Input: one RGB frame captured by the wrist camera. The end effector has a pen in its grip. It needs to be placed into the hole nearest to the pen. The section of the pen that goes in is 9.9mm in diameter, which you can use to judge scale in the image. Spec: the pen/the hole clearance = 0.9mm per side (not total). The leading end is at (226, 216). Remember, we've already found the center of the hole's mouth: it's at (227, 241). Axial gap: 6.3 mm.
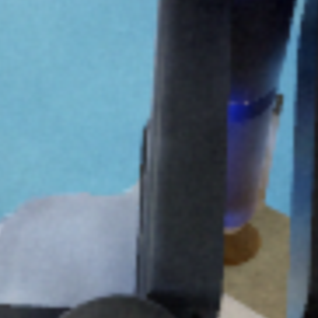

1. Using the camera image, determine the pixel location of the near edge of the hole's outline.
(227, 266)

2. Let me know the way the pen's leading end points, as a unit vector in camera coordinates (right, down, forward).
[-0.06, 0.28, 0.96]

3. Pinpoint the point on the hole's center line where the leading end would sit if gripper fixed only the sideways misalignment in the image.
(228, 216)

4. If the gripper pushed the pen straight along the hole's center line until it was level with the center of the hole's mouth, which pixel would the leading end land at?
(226, 241)

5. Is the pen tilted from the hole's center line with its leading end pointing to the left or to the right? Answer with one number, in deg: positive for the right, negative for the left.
-2

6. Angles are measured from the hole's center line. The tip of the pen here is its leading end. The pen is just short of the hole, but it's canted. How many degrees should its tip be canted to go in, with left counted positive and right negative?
-2°

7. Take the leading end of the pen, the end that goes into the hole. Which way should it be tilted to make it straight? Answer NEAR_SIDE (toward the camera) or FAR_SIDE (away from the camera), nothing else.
NEAR_SIDE

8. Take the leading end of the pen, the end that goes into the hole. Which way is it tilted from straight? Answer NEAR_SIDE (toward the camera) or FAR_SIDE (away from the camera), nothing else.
FAR_SIDE
